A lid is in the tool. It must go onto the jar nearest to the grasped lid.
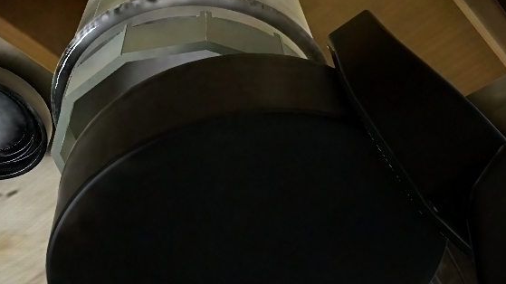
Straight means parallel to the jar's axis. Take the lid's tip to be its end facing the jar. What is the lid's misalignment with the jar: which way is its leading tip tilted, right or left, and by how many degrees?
Left, 5.5 degrees
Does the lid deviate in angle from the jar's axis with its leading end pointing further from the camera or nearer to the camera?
further
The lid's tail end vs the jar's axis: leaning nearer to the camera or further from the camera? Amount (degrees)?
nearer, 5.3°
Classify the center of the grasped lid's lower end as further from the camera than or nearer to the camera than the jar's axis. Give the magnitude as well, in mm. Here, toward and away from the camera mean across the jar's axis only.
further, 1 mm
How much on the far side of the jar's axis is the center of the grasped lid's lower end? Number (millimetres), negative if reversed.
+1
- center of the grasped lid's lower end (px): (236, 205)
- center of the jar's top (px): (193, 161)
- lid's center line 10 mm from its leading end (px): (249, 262)
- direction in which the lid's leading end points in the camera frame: [-0.09, -0.52, 0.85]
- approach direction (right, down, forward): [0.00, -0.60, 0.80]
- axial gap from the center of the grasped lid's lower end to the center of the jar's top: 8 mm
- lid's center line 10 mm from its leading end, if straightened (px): (242, 267)
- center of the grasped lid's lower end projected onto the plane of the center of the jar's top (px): (233, 165)
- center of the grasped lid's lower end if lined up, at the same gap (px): (193, 201)
